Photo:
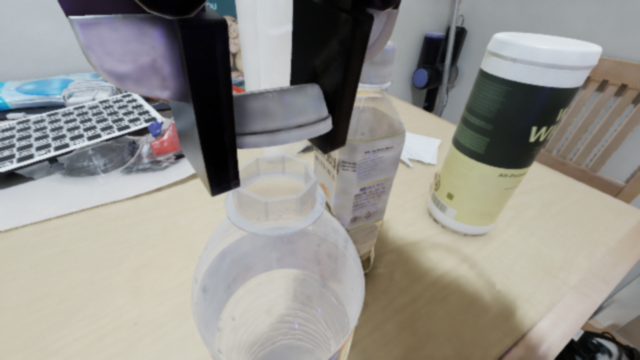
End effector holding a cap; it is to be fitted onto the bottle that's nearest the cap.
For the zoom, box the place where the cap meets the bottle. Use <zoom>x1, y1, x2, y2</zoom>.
<zoom>200, 70, 370, 240</zoom>
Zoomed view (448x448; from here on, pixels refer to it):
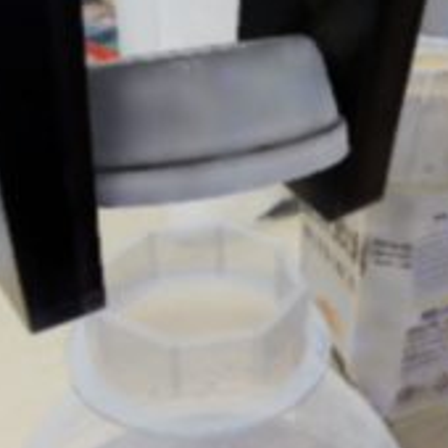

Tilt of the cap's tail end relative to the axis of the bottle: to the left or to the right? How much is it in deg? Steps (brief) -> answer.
Lower end at x=207, y=174
10 mm back along its center line: x=186, y=71
If it were straight, that would be at x=203, y=76
The difference has a component of 17.0 px to the left
At about 10.84 px/mm, that's 17.0 / 10.84 = 1.6 mm
Its tail end leans asin(1.6 / 10) = 9° that way, so its lower end points to the right
Answer: left, 9°

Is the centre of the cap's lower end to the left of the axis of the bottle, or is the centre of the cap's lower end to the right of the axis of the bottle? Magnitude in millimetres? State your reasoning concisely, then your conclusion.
Lower end at x=207, y=174, bottle at x=199, y=274
Gap along the axis ≈ 11.8 mm
Pushed straight on, it lands at x=211, y=270
Its miss has a component of 12.5 px to the right
Scale that way ≈ 9.21 px/mm
Offset = 12.5 / 9.21 = 1.4 mm
Answer: right, 1.4 mm

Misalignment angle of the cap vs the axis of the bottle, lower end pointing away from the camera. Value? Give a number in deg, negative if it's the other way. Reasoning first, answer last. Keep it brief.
If it were straight, the cap would be seen about 63° from end-on
It's seen about 77° from end-on
Its tail end leans 77 - 63 = 14° further from the camera, so its lower end points nearer to the camera
Answer: -14
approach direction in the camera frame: [-0.05, 0.80, 0.59]
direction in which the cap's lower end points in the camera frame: [0.14, 0.91, 0.39]
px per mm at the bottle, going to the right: 9.3
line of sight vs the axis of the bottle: 55°
